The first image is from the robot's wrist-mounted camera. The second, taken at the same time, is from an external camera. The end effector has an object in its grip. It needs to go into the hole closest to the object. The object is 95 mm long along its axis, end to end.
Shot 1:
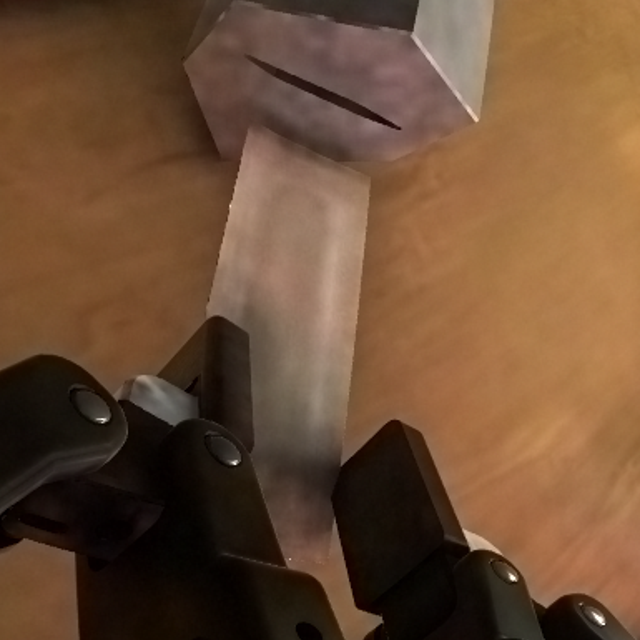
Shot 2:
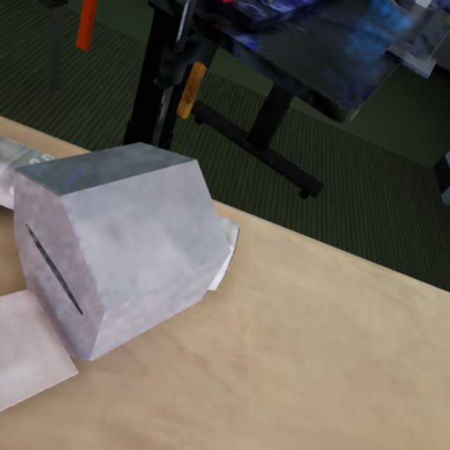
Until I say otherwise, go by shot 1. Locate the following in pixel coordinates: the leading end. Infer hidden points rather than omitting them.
(311,150)
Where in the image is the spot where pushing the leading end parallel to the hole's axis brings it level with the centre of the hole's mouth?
(314,141)
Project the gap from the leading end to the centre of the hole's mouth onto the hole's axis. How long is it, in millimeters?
2.5 mm
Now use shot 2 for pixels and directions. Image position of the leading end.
(54,329)
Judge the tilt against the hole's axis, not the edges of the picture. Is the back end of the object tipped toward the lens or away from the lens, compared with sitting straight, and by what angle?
Toward the lens, 12°
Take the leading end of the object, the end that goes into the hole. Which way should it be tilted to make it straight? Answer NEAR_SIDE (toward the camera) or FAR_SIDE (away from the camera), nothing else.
NEAR_SIDE
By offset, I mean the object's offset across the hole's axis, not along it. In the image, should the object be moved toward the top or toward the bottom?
Top
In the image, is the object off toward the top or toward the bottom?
Bottom
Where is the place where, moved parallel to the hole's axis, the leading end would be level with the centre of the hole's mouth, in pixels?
(61,325)
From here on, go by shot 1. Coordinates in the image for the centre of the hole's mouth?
(325,94)
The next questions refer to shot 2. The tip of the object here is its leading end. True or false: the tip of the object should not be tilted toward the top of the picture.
False
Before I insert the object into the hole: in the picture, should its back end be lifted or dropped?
Dropped
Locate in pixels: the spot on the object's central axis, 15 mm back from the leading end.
(11,345)
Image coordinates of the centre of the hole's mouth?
(52,266)
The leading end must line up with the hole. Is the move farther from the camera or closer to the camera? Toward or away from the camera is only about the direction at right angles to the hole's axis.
closer
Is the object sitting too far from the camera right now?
Yes
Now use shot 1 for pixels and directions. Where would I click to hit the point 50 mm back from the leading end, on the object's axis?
(281,341)
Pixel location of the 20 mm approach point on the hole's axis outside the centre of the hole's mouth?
(301,178)
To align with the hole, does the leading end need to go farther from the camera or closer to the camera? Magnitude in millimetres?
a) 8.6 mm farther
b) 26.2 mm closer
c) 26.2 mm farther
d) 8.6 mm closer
b
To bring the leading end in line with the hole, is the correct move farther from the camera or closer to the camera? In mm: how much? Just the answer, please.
closer, 26.2 mm
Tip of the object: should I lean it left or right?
Right.
